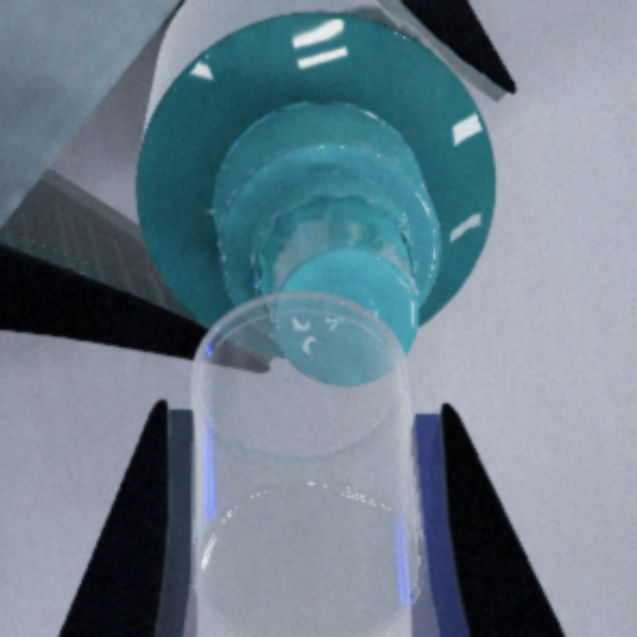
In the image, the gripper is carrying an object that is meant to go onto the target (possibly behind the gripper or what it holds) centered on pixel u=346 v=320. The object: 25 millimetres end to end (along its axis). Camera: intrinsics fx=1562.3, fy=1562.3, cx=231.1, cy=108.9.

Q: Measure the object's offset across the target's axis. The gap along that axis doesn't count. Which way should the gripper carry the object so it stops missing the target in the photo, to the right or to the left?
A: It should carry it to the right.
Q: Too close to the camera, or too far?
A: Too far.
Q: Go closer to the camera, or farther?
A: Closer.
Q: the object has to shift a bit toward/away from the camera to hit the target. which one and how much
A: toward, 2.7 mm
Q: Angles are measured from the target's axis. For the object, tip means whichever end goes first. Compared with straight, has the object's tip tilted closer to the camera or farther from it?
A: Closer to the camera.
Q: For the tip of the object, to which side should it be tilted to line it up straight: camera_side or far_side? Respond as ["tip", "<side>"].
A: ["tip", "far_side"]
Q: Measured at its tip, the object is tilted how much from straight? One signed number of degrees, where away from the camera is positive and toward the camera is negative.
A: -16°
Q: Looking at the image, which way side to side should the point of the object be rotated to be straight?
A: Left
